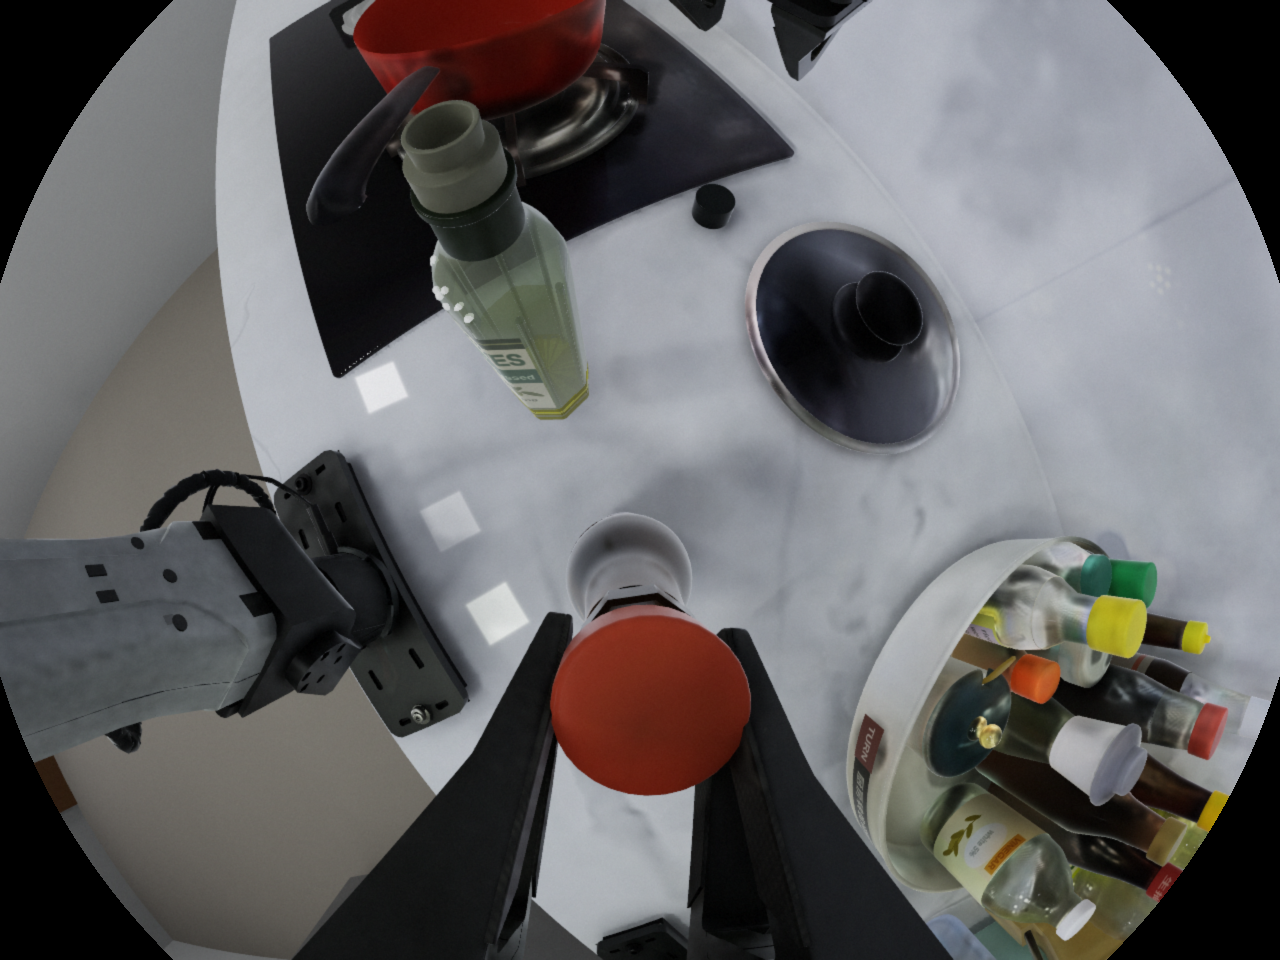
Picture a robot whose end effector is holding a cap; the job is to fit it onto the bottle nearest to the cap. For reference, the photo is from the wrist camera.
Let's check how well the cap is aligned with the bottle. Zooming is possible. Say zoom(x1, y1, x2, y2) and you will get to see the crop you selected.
zoom(530, 550, 800, 820)
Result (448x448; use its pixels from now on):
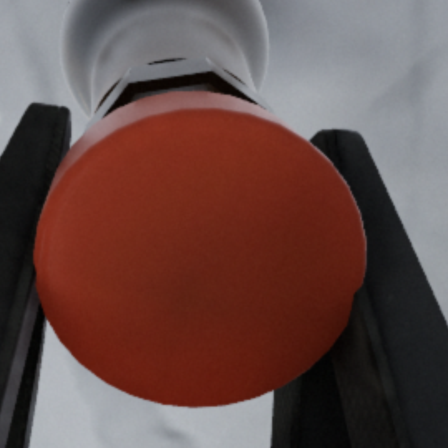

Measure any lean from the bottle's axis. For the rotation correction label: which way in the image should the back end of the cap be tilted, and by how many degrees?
Left, 2.8°

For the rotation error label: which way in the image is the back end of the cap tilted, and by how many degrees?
Right, 2.8°

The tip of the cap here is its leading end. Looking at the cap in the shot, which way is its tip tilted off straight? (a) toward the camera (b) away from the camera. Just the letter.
b

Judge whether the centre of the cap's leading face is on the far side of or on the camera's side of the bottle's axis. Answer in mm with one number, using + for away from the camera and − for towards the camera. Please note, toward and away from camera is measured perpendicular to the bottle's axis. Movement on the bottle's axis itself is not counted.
3
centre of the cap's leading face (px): (190, 226)
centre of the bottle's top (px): (184, 171)
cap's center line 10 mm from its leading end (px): (201, 258)
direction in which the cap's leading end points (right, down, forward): [-0.09, 0.12, 0.99]
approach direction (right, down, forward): [-0.05, 0.06, 1.00]
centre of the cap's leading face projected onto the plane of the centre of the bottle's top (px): (185, 192)
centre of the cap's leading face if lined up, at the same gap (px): (190, 202)
